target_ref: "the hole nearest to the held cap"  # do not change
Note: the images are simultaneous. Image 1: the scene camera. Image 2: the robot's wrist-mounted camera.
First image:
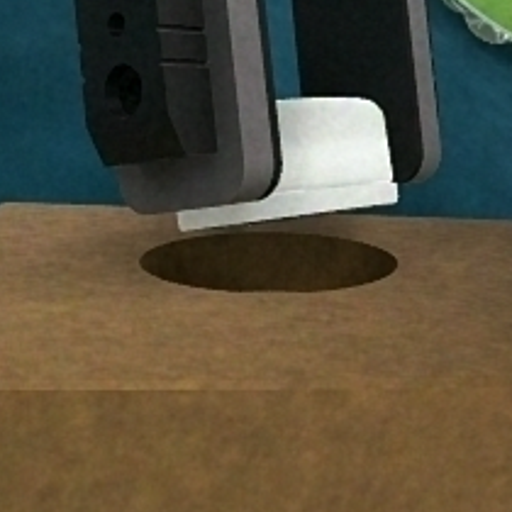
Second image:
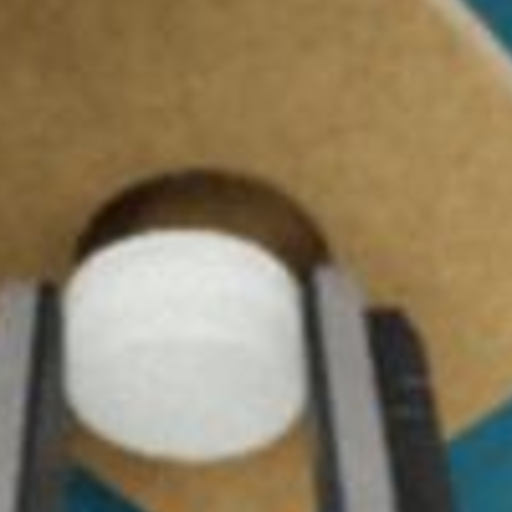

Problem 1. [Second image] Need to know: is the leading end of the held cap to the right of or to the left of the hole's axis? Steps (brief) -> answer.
Leading end at (182,303), hole at (201,283)
Gap along the axis ≈ 5.4 mm
Pushed straight in, it lands at (181,279)
Its miss has a component of 19.5 px to the left
Scale that way ≈ 7.39 px/mm
Offset = 19.5 / 7.39 = 2.6 mm
Final answer: Left

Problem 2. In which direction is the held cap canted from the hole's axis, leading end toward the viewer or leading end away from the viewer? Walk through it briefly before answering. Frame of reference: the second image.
Leading end at (182,303)
10 mm back along its center line: (183,366)
If it were straight, that would be at (183,352)
The difference has a component of 16.4 px away from the viewer
At about 6.28 px/mm, that's 16.4 / 6.28 = 2.6 mm
Its rear end leans asin(2.6 / 10) = 15° that way, so its leading end points toward the viewer
Final answer: Toward

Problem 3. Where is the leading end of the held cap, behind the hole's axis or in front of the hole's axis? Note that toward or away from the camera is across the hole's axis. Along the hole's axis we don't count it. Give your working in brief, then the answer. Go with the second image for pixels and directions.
The second image: leading end at (182,303), hole at (201,283)
The first image: leading end at (292,220), hole at (273,258)
Let g be the gap along the axis, d the offset away from the second image's camera, and s the offset to the right in the second image
s ≈ -2.6 mm
In the second image it looks 2.5 mm out along the axis: 0.59 g + 0.81 d + 0.01 s = 2.5
In the first image it looks 5.6 mm out along the axis: 0.97 g + 0.16 d - 0.17 s = 5.6
Solving: g = 5.5 mm, d = -0.9 mm
Final answer: In front
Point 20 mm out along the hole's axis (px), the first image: (282,120)
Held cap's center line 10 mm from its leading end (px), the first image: (284,152)
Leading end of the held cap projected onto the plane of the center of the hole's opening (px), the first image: (290,256)

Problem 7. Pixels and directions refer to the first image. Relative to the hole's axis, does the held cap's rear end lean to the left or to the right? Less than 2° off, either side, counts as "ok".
Left

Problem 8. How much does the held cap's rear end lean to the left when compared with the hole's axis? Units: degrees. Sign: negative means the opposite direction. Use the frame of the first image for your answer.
10
